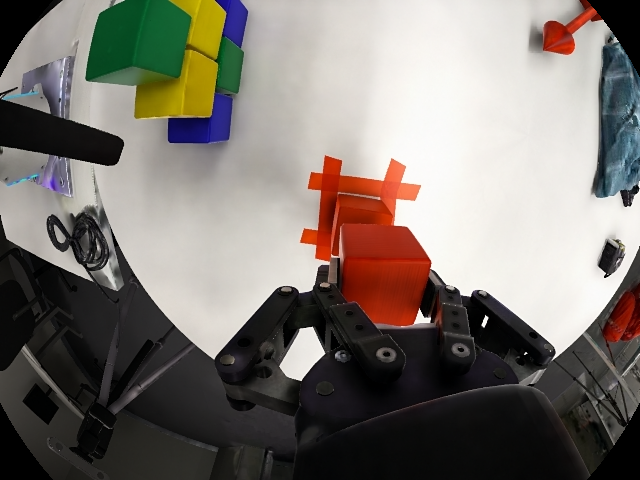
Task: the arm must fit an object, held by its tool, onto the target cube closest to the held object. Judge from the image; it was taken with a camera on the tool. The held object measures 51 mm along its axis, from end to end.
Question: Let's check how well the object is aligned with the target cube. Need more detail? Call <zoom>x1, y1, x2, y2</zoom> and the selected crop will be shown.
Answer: <zoom>300, 190, 470, 360</zoom>
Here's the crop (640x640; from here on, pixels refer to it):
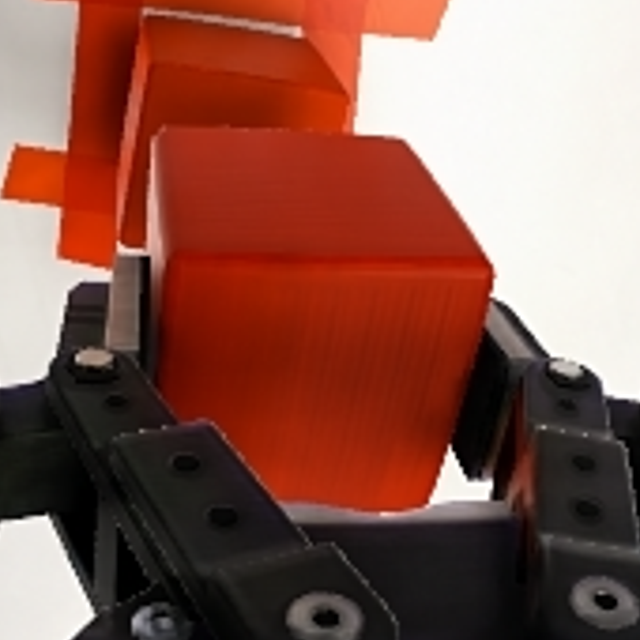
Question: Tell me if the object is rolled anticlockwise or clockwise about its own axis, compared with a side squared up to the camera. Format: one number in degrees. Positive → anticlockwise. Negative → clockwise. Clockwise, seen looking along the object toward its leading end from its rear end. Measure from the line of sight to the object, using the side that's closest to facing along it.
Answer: -20
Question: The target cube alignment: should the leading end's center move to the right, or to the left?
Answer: left
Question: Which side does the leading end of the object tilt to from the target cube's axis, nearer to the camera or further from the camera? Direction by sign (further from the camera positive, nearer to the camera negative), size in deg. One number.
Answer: 0
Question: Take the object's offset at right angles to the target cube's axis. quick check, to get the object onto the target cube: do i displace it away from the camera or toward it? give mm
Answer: away from the camera, 1.8 mm
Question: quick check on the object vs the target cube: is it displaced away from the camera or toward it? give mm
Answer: toward the camera, 1.8 mm
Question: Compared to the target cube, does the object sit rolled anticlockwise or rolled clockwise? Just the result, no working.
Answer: anticlockwise
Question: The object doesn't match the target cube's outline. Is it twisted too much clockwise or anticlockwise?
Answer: anticlockwise
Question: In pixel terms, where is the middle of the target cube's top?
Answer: (233, 173)
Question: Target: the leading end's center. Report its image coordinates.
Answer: (271, 246)
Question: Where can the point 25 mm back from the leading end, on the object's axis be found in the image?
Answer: (289, 314)
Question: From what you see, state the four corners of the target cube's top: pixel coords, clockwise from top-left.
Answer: (148, 60), (354, 93), (306, 275), (116, 249)
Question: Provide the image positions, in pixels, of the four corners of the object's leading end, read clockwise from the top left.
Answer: (152, 121), (411, 133), (370, 352), (140, 347)
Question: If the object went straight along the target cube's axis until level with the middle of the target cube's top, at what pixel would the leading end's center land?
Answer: (247, 162)
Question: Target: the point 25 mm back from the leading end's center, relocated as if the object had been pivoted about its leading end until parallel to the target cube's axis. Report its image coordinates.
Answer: (290, 313)
